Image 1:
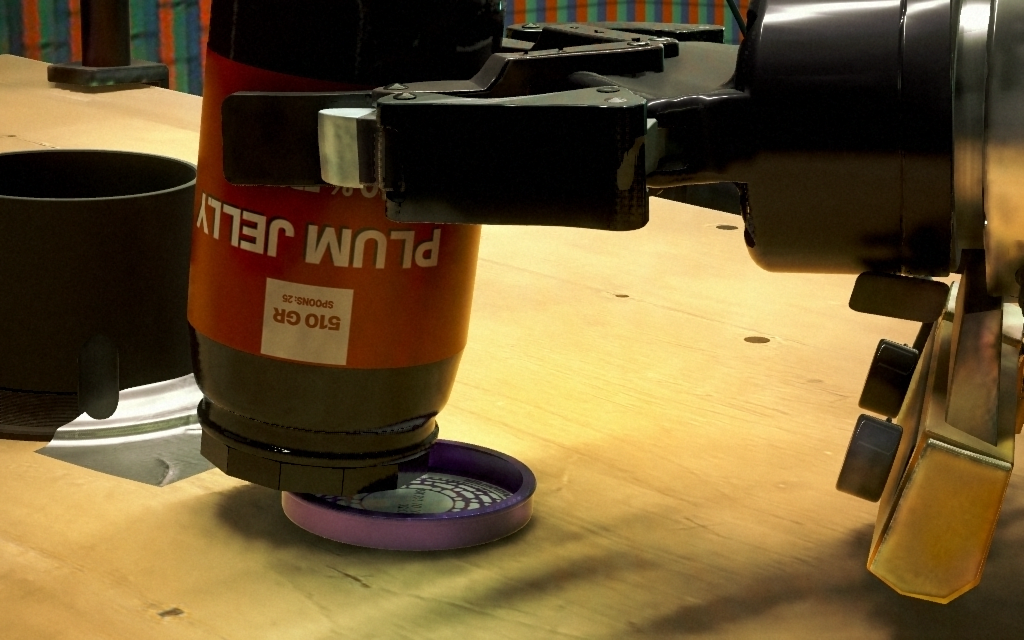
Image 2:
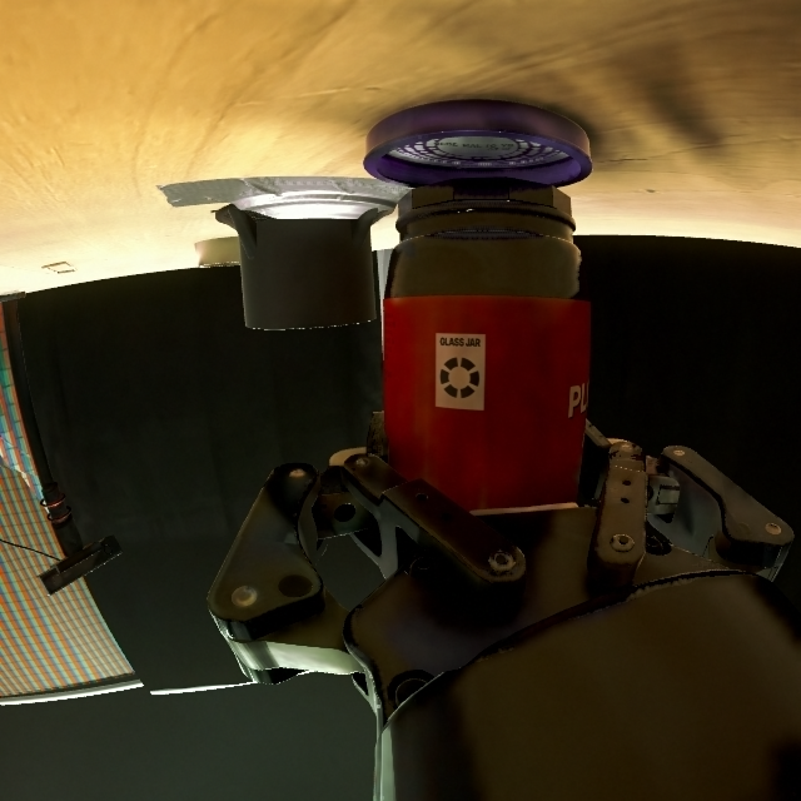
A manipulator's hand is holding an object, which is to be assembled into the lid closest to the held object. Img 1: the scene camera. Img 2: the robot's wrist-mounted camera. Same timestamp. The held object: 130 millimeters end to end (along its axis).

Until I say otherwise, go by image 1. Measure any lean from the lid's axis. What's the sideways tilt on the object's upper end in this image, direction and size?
Right, 5°

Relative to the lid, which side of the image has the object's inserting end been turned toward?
Left

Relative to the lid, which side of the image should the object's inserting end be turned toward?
Right

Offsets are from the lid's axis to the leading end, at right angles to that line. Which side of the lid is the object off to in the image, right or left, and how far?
Left, 24.2 mm

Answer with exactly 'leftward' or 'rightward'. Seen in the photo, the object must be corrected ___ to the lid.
rightward
